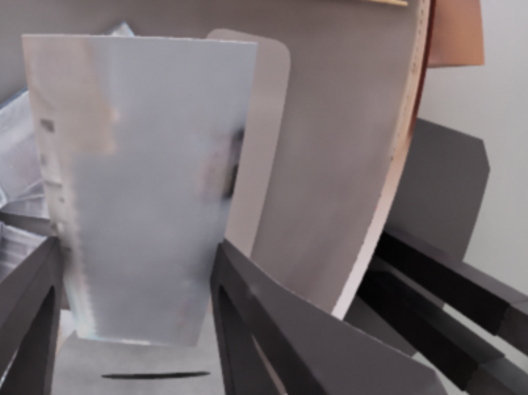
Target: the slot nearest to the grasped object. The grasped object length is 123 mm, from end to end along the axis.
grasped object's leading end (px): [136, 343]
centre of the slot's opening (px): [156, 376]
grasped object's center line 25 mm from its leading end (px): [136, 313]
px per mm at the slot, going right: 2.2
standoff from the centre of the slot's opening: 26.1 mm
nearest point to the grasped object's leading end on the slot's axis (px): [158, 348]
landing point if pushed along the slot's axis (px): [136, 372]
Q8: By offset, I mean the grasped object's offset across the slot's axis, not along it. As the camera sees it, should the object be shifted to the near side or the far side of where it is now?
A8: the near side
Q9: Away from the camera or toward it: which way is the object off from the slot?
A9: away
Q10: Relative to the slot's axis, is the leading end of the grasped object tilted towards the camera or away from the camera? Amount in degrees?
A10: 6° away
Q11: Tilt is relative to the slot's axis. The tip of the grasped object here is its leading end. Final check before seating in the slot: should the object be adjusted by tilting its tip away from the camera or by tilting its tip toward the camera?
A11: It should be adjusted by tilting its tip 6° toward the camera.
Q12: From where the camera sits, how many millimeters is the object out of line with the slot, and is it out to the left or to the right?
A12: 8.8 mm, to the left
